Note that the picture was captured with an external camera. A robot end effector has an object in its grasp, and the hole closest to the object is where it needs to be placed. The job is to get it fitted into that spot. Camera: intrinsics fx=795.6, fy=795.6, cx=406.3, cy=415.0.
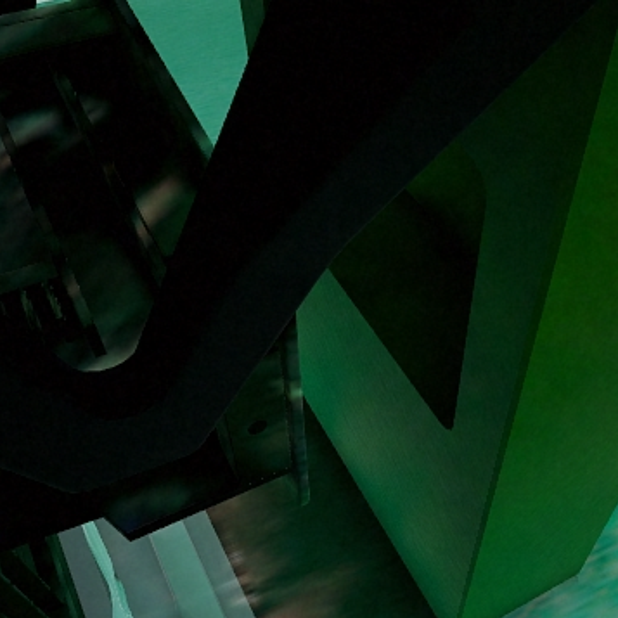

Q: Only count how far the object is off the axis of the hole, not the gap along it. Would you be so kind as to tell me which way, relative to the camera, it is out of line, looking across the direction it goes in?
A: Toward the camera

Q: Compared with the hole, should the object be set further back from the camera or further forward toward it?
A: Further back

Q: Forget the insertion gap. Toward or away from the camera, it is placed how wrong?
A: Too much toward the camera

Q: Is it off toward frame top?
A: No

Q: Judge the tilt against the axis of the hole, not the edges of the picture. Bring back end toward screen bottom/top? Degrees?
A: Toward screen bottom, 2°

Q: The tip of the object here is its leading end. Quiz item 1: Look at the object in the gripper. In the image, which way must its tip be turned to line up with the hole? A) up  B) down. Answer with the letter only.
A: A

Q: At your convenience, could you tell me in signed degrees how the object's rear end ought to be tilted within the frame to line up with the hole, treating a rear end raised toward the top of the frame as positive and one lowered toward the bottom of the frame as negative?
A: -2°
